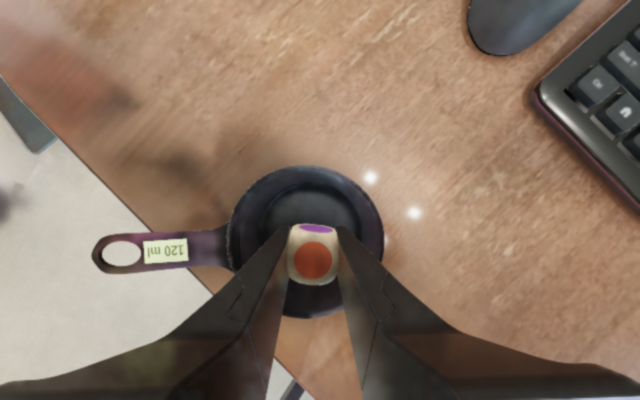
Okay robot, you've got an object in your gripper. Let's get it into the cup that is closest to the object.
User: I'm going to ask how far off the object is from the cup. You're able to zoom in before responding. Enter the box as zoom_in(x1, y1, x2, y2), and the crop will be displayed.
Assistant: zoom_in(120, 40, 470, 390)
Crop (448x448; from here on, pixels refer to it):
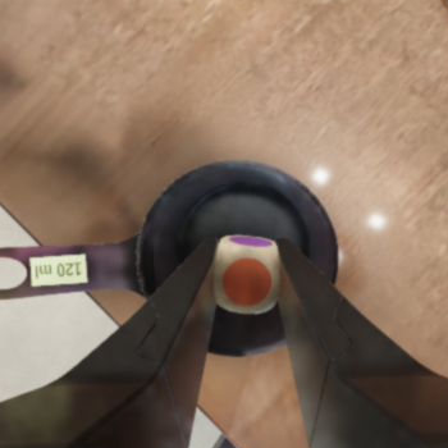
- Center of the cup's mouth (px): (236, 258)
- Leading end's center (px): (247, 262)
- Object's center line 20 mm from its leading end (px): (247, 280)
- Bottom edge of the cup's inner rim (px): (236, 355)
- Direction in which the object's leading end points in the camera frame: [-0.03, -0.07, 1.00]
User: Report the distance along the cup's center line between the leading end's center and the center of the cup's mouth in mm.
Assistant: Unclear from nearly end-on: roughly 2 to 14 mm. A look from the side would help.
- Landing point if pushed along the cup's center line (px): (248, 258)
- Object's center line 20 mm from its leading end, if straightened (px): (243, 275)
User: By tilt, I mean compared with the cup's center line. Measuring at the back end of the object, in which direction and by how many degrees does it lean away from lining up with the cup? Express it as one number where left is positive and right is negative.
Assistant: -3°
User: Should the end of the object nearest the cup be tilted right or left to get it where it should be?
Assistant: right
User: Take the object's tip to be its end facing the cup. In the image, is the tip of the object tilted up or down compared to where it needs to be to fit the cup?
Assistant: up
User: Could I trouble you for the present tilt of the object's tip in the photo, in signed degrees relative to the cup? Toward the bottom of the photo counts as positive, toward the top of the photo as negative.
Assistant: -4°
